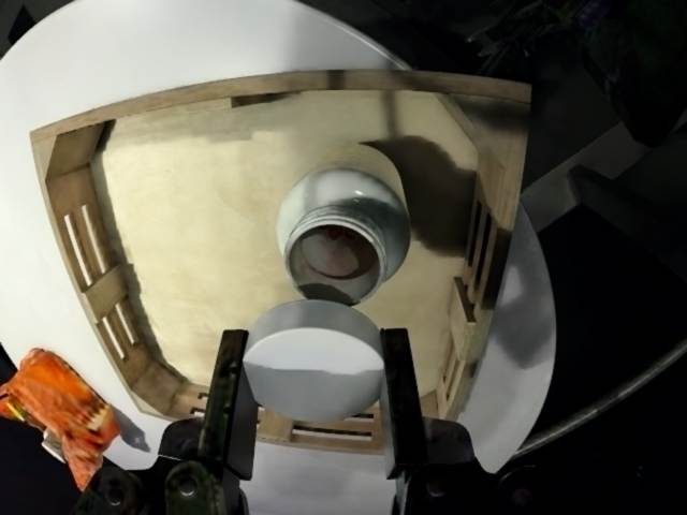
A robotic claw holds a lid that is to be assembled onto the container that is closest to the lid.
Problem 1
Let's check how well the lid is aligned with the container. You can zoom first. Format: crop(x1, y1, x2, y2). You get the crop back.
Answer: crop(160, 160, 440, 440)
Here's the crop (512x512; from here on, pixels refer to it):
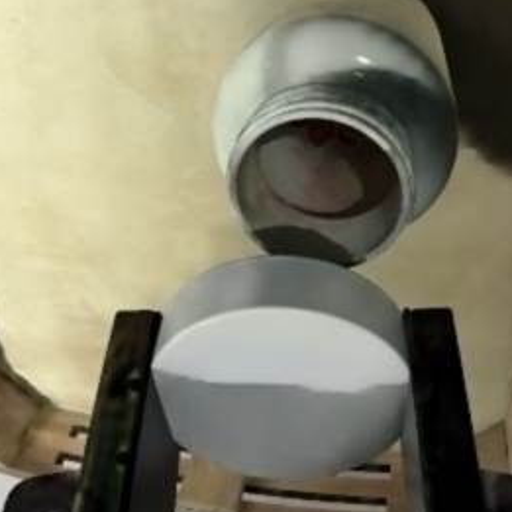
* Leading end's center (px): (284, 354)
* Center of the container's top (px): (316, 195)
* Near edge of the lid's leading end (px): (310, 256)
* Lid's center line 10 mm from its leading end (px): (281, 402)
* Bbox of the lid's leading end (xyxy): [159, 253, 410, 430]
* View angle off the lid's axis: 46 degrees
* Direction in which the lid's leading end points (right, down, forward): [-0.03, -0.49, 0.87]
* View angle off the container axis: 31 degrees
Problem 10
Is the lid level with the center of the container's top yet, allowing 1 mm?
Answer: No
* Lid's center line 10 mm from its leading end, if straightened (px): (272, 401)
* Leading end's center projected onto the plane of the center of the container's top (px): (311, 247)
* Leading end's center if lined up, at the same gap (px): (288, 298)
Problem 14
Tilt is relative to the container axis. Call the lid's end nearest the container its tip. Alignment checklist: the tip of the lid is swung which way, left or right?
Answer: left
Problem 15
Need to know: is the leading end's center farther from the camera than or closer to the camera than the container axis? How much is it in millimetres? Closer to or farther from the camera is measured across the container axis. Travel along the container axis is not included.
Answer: Farther, 11.8 mm
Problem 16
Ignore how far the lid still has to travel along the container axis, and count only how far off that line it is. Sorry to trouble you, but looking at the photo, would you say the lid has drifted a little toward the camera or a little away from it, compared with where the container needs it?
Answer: away
